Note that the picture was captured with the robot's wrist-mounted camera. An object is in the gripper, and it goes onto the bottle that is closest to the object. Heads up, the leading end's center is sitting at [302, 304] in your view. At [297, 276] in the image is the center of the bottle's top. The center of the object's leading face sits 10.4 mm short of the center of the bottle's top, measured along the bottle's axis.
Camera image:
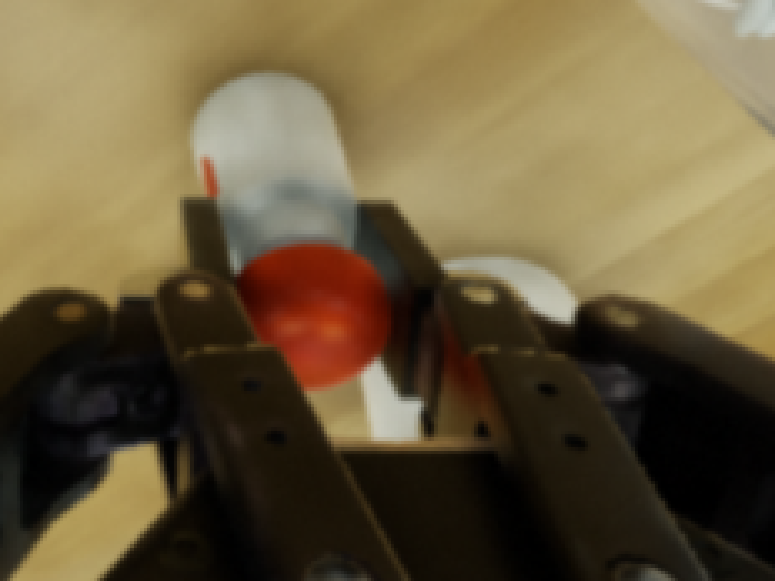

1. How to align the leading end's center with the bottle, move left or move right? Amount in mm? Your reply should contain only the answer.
0.3 mm right

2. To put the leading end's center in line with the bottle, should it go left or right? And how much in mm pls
0.3 mm right

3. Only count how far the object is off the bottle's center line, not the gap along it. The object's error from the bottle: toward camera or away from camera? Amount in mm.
Toward camera, 3.2 mm.
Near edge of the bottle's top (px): [286, 234]
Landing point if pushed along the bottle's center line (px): [292, 265]
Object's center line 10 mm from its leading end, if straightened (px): [312, 347]
